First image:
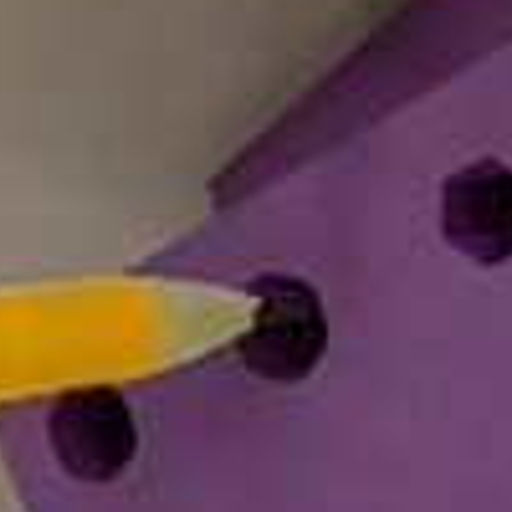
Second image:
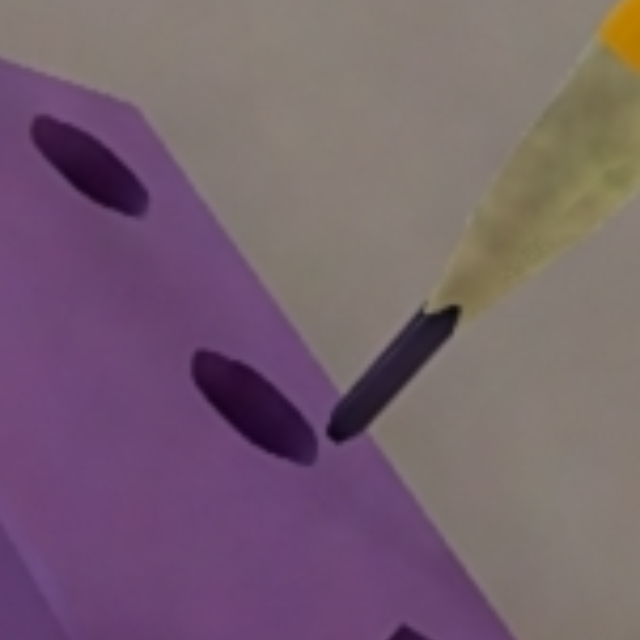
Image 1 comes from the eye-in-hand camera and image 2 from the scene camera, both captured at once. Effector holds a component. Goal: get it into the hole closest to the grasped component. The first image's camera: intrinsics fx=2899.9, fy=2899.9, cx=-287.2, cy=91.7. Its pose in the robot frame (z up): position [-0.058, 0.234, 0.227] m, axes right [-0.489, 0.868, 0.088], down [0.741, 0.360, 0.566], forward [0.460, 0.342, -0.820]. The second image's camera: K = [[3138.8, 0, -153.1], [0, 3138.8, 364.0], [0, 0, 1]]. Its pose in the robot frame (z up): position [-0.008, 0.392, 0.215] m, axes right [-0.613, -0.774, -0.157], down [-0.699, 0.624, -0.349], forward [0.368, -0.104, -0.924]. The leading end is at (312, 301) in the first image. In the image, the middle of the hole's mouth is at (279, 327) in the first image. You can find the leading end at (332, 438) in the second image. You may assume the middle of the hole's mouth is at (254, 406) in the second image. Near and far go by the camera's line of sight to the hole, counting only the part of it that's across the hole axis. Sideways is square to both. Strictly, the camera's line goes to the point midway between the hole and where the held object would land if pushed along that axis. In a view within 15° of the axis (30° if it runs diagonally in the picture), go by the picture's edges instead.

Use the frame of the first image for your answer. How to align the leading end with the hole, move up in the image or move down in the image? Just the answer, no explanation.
Down
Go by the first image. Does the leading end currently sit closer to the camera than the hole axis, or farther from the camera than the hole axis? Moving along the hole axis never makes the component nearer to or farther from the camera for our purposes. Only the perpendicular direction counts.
Closer
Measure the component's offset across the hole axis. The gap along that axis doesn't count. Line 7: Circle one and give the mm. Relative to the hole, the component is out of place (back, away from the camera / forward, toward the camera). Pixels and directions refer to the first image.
Forward, toward the camera, 5.0 mm
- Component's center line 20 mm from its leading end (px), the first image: (170, 321)
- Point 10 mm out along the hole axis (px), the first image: (210, 337)
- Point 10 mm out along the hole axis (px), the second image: (369, 274)
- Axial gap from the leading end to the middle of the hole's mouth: 2.7 mm
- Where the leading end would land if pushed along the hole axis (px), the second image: (300, 474)
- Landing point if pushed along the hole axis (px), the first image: (330, 299)
